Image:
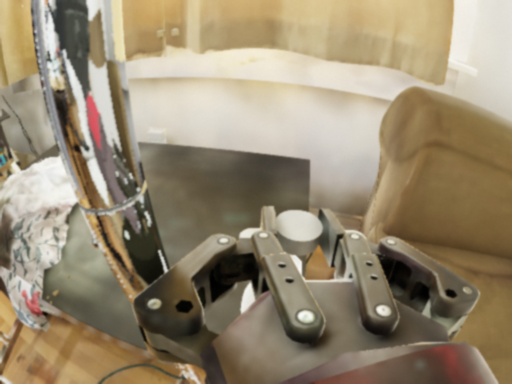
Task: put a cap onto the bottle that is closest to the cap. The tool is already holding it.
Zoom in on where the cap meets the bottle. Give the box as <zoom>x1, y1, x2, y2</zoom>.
<zoom>240, 210, 340, 310</zoom>
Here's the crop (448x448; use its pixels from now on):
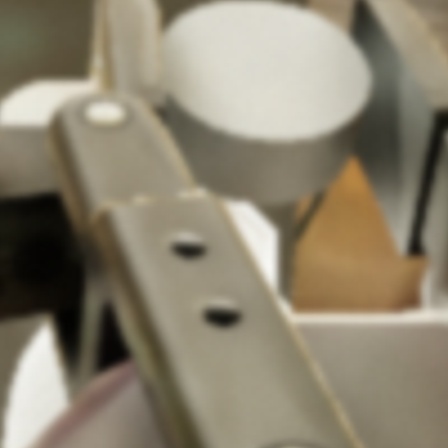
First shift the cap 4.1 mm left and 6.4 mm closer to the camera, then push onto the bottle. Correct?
Not yet. Tilt the cap's top 3° closer to the camera, pivoting on its lower end. Then make that move, and guide it straight on.
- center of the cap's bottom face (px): [251, 129]
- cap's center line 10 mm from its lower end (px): [262, 76]
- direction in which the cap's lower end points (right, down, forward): [-0.04, 0.84, 0.55]
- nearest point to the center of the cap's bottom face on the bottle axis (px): [217, 156]
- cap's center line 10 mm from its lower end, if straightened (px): [261, 79]
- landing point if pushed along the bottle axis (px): [233, 219]
